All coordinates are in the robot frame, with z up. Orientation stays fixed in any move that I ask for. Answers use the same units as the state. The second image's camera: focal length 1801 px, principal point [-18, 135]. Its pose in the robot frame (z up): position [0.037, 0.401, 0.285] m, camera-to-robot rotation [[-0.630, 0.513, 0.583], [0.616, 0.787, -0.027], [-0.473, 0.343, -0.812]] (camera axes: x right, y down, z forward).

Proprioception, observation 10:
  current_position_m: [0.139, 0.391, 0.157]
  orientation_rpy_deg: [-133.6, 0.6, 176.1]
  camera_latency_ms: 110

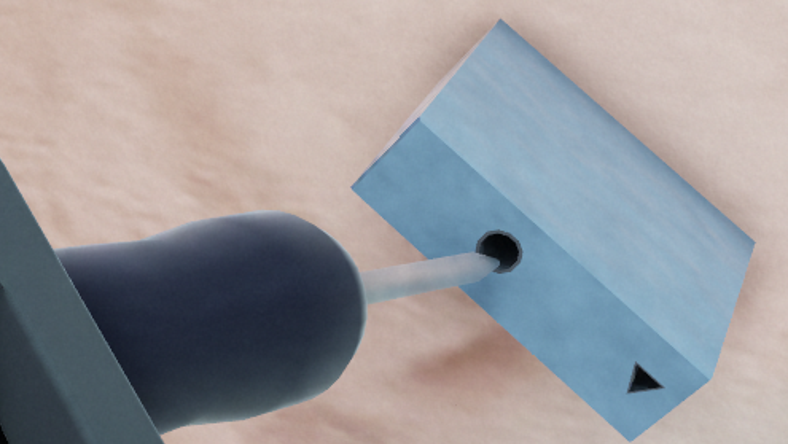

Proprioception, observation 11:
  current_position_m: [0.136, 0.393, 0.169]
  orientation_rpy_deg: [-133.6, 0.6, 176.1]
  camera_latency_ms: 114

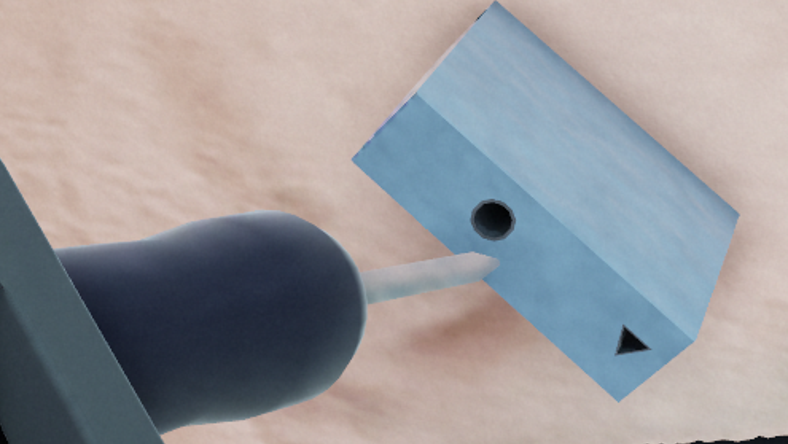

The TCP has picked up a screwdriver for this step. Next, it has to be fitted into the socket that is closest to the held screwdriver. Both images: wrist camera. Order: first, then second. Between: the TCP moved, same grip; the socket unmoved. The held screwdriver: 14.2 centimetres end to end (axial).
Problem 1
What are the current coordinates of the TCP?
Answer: [0.136, 0.393, 0.169]
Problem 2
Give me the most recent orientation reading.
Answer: [-133.6, 0.6, 176.1]
